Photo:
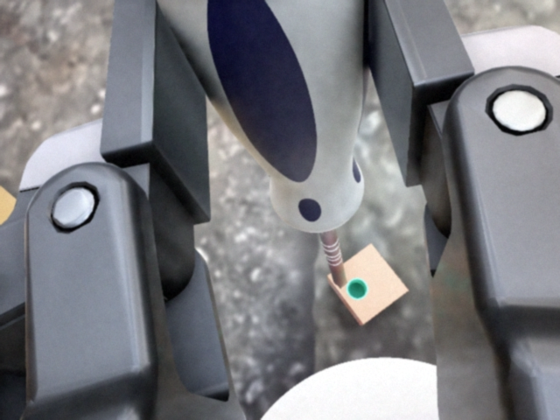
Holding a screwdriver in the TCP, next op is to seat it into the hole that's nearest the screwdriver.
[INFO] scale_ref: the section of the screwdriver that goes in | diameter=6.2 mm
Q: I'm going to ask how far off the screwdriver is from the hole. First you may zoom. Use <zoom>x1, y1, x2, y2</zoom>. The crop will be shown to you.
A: <zoom>280, 240, 380, 340</zoom>
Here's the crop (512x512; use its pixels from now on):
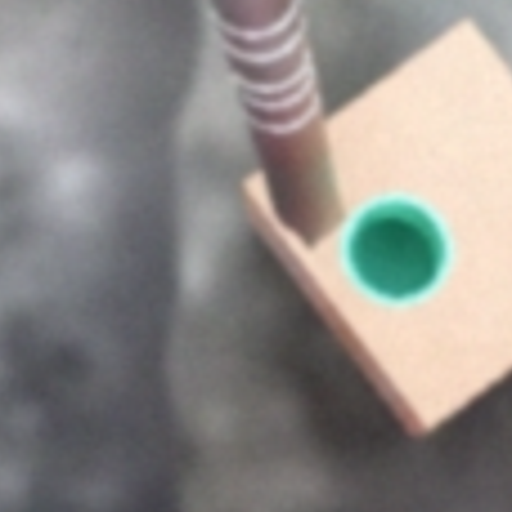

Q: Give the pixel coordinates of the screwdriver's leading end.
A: (316, 238)

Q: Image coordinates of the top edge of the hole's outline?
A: (394, 201)

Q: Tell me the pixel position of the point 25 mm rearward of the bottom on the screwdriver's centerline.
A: (296, 163)

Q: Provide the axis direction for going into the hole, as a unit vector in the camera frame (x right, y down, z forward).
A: [0.12, 0.24, 0.96]

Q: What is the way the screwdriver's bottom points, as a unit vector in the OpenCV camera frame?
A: [0.18, 0.41, 0.89]

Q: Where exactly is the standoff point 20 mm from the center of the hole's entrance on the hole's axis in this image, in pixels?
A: (404, 232)

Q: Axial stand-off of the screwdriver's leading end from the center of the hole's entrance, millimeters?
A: Can't tell exactly from nearly end-on: about 0 to 23 mm. A side view would help.

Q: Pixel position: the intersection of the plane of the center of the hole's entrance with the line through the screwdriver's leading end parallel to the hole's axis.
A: (315, 253)

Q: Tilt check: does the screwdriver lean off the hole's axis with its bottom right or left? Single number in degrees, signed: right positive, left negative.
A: 4

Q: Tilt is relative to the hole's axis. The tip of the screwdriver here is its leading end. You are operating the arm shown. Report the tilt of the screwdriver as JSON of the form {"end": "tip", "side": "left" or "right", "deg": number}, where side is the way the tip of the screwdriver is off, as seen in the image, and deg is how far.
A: {"end": "tip", "side": "right", "deg": 4}

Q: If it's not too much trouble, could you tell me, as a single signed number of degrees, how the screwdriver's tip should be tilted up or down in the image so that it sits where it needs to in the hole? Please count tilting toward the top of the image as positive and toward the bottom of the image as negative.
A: +10°

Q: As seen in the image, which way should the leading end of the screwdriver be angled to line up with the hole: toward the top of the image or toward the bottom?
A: top

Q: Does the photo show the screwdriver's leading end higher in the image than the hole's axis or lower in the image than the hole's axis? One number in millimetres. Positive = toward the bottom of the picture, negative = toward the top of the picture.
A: 0.4

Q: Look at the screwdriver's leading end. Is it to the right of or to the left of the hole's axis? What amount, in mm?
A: 8.3 mm left

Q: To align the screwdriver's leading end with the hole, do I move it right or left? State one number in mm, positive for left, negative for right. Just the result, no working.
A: -8.3
